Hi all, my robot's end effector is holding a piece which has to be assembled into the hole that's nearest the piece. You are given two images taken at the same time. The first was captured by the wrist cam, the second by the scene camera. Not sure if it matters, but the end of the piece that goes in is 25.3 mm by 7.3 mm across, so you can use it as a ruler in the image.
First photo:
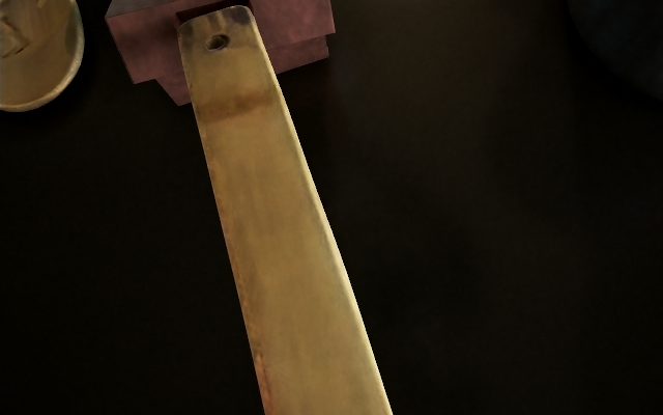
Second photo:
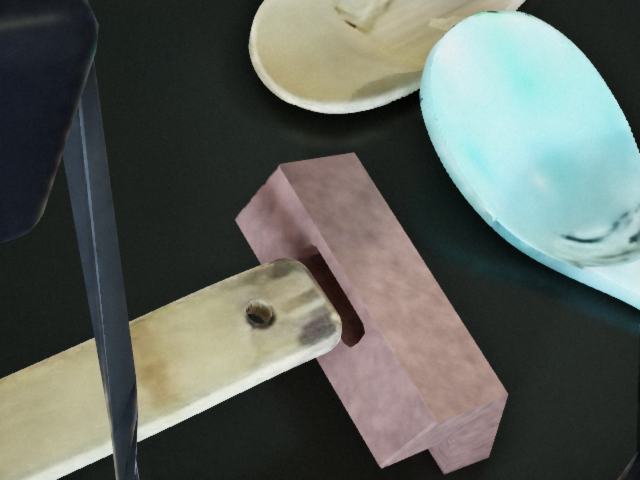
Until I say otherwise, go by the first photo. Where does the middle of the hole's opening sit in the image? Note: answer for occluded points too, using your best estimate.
[213, 17]
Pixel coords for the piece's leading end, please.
[214, 18]
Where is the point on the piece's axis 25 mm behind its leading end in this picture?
[227, 65]
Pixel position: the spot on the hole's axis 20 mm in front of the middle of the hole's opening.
[217, 35]
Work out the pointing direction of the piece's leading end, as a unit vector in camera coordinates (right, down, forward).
[-0.29, -0.77, 0.56]
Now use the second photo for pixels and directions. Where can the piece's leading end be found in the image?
[323, 296]
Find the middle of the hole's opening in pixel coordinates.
[330, 295]
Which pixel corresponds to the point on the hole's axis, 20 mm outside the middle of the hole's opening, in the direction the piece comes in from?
[269, 311]
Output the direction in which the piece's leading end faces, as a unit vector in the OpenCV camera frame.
[0.81, -0.34, 0.47]
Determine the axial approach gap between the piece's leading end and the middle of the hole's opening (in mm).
2.9
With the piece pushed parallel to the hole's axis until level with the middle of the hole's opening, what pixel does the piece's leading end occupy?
[331, 294]
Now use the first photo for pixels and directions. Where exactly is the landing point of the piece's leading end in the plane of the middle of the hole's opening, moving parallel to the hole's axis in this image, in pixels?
[213, 15]
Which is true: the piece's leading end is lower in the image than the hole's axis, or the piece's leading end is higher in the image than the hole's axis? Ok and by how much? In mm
0.5 mm higher
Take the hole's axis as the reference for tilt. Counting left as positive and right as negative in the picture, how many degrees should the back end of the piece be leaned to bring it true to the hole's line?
4°
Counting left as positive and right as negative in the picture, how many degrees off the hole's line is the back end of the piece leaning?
-4°
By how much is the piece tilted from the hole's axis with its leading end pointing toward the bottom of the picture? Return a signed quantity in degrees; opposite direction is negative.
-18
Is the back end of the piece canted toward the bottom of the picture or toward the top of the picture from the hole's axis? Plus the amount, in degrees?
18° down
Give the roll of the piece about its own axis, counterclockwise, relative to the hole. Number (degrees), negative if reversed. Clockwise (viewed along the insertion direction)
3
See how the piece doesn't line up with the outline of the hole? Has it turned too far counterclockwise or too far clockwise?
counterclockwise
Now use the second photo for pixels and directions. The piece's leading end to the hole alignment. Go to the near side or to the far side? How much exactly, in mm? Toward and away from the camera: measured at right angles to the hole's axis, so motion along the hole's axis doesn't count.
0.4 mm to the far side
